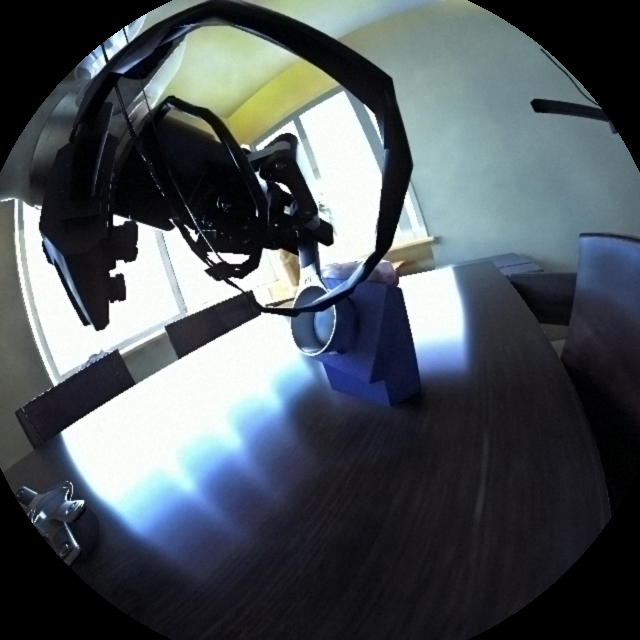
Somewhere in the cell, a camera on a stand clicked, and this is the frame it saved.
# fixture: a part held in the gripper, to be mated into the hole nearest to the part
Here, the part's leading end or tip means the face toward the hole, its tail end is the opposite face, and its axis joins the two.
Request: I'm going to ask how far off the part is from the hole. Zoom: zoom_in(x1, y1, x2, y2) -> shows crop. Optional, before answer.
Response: zoom_in(250, 240, 390, 380)
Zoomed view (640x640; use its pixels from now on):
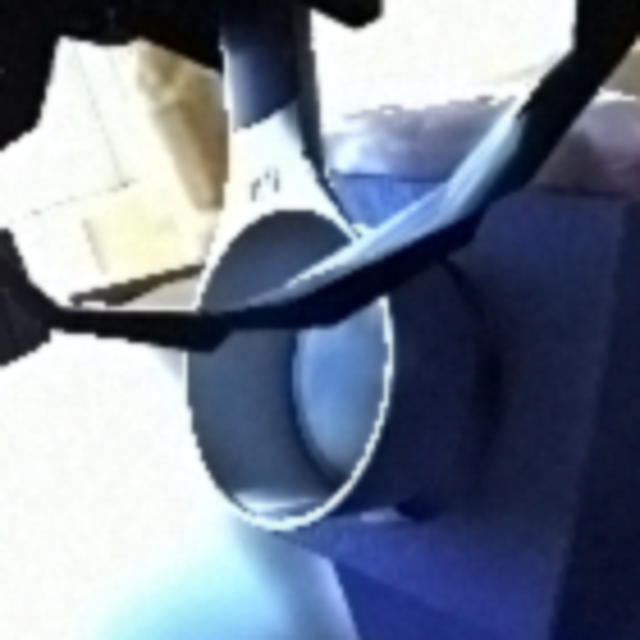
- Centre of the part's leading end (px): (374, 372)
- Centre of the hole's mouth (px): (390, 384)
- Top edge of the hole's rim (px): (393, 241)
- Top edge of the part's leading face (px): (381, 237)
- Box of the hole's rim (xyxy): [295, 241, 503, 528]
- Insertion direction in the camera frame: [0.74, 0.02, 0.67]
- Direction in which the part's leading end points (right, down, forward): [0.75, 0.06, 0.66]
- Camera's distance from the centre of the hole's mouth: 21.5 cm
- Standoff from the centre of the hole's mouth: 2.2 mm
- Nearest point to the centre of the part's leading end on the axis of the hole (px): (382, 384)
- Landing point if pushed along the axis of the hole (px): (382, 372)
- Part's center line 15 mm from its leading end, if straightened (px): (317, 370)

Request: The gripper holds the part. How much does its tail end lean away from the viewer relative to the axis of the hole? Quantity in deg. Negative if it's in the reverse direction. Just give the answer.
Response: 1

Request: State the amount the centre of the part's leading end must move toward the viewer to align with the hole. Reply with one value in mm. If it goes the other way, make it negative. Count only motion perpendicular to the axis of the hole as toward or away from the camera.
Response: 2.1

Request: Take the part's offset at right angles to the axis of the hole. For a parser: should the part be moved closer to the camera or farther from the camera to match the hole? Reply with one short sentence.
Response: It should be moved closer to the camera.

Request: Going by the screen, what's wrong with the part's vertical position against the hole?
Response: It's high
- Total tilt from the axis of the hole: 2°
